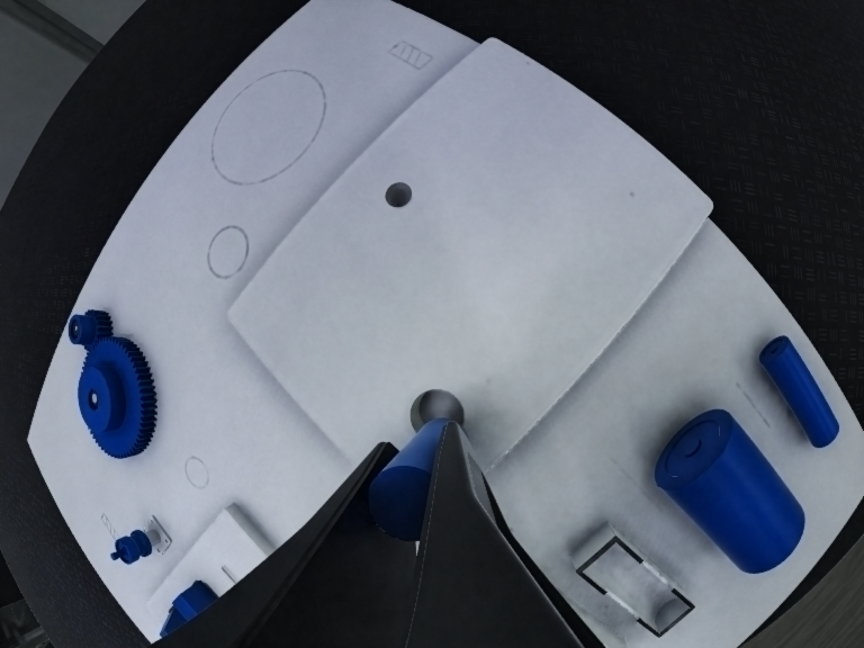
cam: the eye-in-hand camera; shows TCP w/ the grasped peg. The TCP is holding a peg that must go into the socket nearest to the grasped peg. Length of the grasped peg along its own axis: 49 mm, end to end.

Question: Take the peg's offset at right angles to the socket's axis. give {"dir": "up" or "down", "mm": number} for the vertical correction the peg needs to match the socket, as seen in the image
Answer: {"dir": "up", "mm": 8}
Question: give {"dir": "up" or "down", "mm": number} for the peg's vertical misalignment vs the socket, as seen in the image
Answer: {"dir": "down", "mm": 8}
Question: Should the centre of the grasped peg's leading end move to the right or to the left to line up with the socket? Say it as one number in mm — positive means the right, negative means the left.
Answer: -3
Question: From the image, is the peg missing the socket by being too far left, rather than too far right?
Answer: No
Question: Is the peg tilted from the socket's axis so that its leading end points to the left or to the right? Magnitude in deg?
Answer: 0.3 degrees right
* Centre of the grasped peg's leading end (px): (443, 443)
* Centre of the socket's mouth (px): (436, 416)
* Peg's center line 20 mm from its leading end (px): (432, 462)
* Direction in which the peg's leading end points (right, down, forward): [0.17, 0.04, 0.98]
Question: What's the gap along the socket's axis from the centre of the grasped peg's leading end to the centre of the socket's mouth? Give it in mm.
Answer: Unclear when looking along the axis: probably 0 to 11 mm. A side view would settle it.
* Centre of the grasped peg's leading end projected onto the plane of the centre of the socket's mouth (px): (444, 440)
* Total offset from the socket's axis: 8 mm
